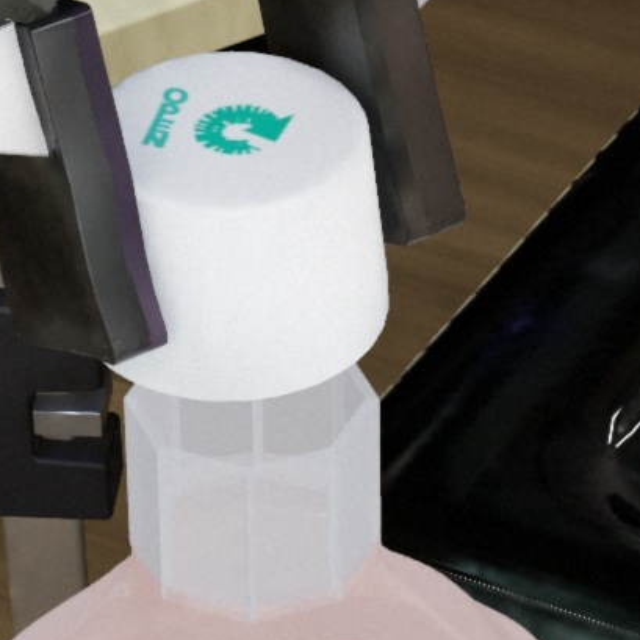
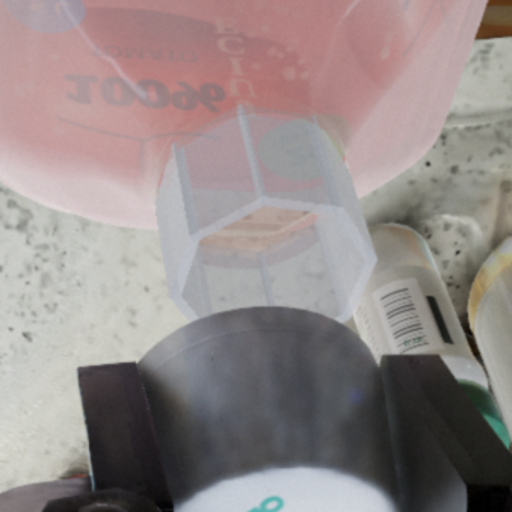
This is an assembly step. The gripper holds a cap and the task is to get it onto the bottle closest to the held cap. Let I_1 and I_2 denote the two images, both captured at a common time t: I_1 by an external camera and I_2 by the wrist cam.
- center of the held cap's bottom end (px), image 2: (249, 401)
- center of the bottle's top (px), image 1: (251, 398)
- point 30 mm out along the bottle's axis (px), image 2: (312, 446)
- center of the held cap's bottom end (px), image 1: (232, 308)
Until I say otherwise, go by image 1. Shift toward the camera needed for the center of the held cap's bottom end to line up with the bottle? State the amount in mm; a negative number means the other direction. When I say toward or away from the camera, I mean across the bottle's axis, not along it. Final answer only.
-7.1
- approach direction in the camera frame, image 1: [0.06, 0.80, 0.60]
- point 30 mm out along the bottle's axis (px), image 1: (245, 170)
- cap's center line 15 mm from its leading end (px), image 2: (266, 492)
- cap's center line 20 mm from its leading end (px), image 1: (227, 153)
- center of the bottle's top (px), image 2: (272, 278)
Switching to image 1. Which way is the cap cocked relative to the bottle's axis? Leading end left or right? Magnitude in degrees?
0 deg
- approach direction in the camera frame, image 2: [-0.08, -0.72, 0.69]
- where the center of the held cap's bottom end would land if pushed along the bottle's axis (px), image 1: (236, 438)
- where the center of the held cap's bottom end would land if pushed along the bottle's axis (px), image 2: (230, 309)
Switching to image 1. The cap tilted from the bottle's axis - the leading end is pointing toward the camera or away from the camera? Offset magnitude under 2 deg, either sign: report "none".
none
